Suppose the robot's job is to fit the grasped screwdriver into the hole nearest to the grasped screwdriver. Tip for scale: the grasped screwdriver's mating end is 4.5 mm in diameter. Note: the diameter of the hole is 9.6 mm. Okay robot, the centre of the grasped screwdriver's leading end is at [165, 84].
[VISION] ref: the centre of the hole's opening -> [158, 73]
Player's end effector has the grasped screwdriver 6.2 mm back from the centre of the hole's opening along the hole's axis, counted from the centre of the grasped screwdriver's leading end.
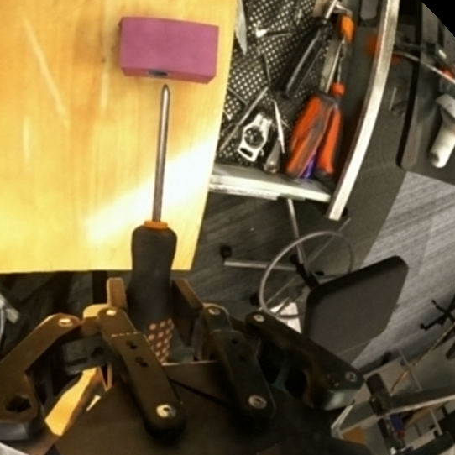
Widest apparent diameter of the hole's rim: 20 px
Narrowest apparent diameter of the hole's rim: 4 px
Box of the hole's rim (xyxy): [148, 71, 167, 75]
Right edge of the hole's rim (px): [168, 74]
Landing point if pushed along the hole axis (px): [166, 73]
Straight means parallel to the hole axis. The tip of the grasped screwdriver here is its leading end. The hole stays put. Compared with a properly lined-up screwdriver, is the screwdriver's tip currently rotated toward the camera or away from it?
The tip is rotated 6.8° away from the camera.
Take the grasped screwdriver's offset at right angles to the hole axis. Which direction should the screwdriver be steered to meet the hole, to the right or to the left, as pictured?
It should be steered to the left.
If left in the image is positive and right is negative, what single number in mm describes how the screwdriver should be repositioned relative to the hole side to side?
+4.0 mm
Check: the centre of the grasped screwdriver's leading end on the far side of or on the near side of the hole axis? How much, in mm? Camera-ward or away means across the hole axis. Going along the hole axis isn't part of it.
Hard to tell from this view: somewhere between 6.0 mm to the near side and 5.0 mm to the far side. A closer look or another angle would help.
